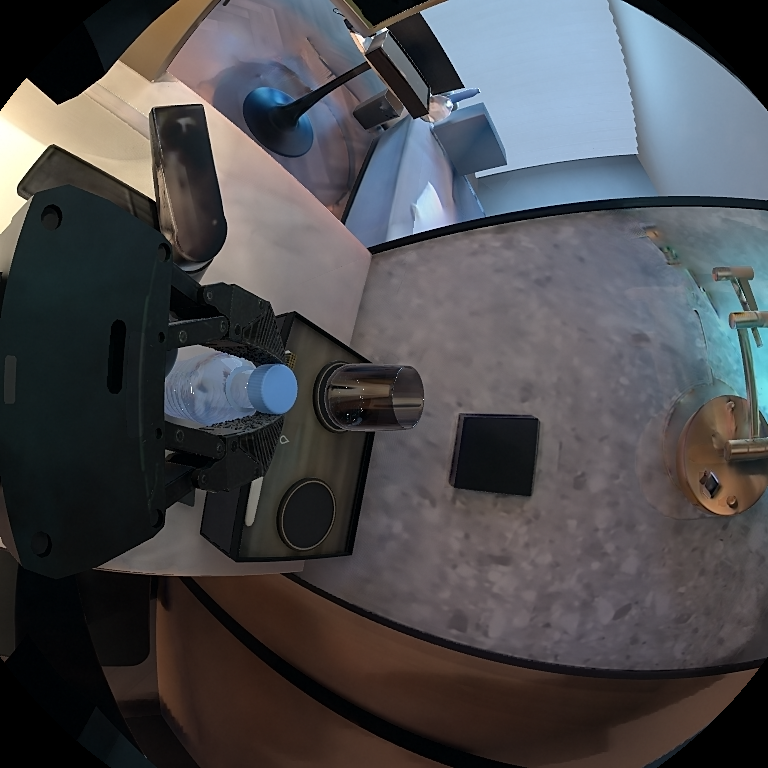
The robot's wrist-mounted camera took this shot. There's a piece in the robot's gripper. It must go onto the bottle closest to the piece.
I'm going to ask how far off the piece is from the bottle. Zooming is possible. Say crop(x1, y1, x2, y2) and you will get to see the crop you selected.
crop(210, 330, 310, 430)
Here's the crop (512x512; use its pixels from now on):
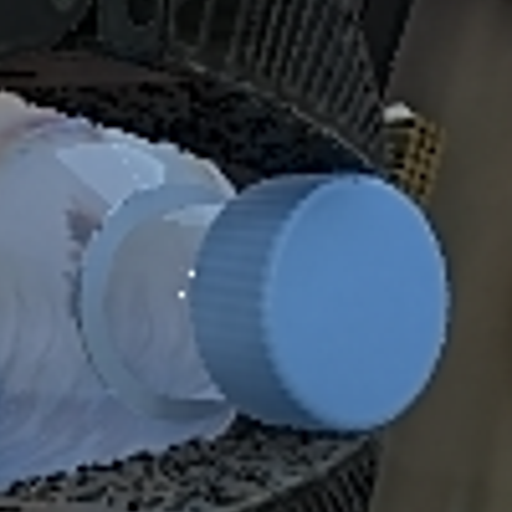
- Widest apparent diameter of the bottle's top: 198 px
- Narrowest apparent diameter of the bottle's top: 162 px
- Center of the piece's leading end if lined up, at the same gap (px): (289, 301)
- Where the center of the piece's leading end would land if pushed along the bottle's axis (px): (221, 302)
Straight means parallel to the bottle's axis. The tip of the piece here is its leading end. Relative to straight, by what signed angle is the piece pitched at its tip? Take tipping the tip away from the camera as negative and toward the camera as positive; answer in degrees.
+5.6°
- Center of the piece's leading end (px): (287, 301)
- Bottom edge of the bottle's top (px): (225, 401)
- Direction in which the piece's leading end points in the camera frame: [-0.87, 0.00, 0.49]
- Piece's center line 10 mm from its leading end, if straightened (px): (334, 300)
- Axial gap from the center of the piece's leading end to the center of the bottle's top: 15.2 mm
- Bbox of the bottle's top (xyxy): [139, 203, 302, 400]
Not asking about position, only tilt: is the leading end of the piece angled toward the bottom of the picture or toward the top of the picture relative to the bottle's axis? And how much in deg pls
Up, 1.1°
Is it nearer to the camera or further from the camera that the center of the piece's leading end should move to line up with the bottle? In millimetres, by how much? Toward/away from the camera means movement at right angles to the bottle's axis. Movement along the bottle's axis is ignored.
Further, 0.3 mm
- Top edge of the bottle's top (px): (223, 203)
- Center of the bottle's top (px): (223, 302)
